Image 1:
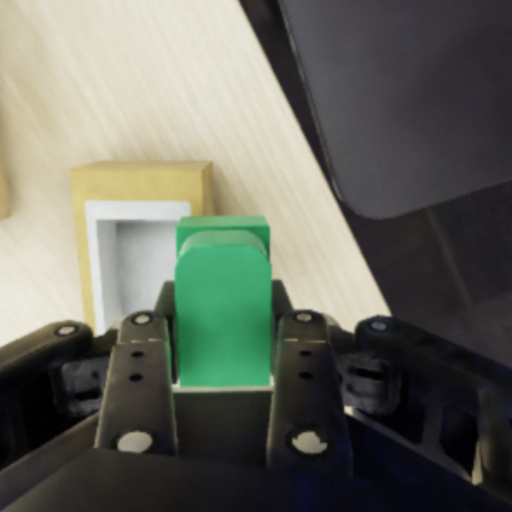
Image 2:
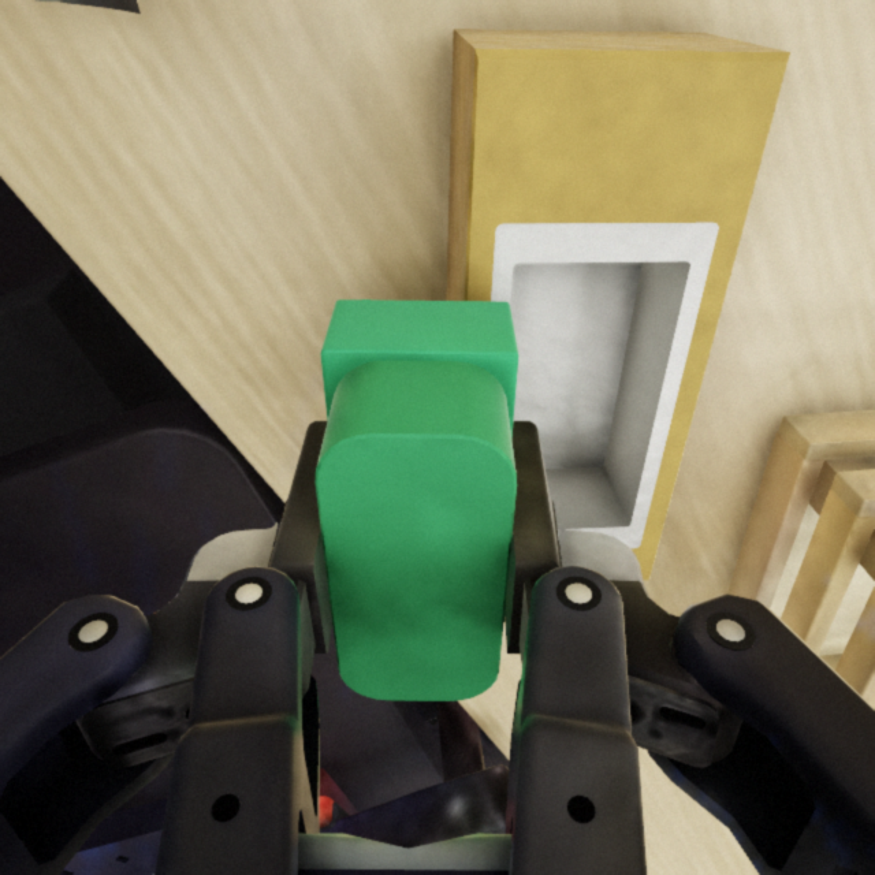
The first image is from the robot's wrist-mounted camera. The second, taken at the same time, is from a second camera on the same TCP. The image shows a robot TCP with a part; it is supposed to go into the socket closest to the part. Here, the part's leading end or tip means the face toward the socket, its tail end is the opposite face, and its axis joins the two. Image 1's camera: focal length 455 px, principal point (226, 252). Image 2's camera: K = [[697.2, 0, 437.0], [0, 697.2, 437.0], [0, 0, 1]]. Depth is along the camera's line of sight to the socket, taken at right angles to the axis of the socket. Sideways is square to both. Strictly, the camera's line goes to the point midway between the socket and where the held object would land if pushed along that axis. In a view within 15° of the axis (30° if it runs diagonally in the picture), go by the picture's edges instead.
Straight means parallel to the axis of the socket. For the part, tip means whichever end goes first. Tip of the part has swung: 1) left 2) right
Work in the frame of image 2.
2
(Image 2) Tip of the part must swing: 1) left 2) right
1
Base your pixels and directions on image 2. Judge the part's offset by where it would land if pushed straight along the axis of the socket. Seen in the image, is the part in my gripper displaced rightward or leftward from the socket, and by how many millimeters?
Leftward, 32.6 mm
